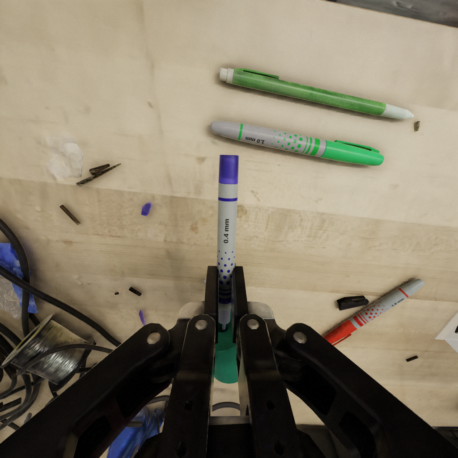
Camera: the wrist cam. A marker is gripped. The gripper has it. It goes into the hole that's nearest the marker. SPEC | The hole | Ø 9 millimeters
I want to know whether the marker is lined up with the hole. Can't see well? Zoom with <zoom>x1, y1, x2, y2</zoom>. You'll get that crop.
<zoom>180, 280, 280, 380</zoom>
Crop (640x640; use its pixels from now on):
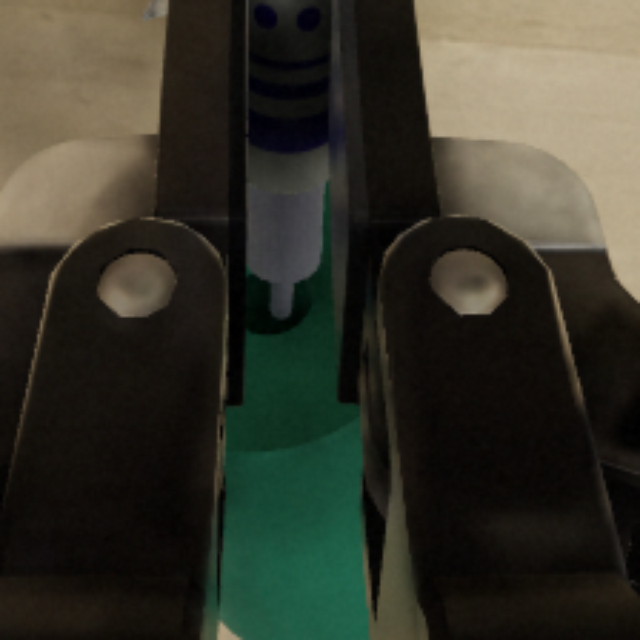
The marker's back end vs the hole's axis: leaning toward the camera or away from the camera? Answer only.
Away
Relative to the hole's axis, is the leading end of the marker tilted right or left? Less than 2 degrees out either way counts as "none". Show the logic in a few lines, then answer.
Leading end at [280, 316]
30 mm back along its center line: [288, 80]
If it were straight, that would be at [226, 109]
The difference has a component of 67.9 px right
At about 10.19 px/mm, that's 67.9 / 10.19 = 6.7 mm
Its back end leans asin(6.7 / 30) = 13° that way, so its leading end points left
Answer: Left
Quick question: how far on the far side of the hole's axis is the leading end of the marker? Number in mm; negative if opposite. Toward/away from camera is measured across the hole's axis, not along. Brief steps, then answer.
Leading end at [280, 316], hole at [273, 298]
Gap along the axis ≈ 0.9 mm
Pushed straight in, it lands at [282, 321]
Its miss has a component of 24.3 px toward the camera
Scale that way ≈ 7.78 px/mm
Offset = 24.3 / 7.78 = 3.1 mm
Answer: -3.1
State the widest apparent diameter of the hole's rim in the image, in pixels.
83 px
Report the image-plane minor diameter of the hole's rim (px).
68 px
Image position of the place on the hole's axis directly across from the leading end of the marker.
[272, 293]
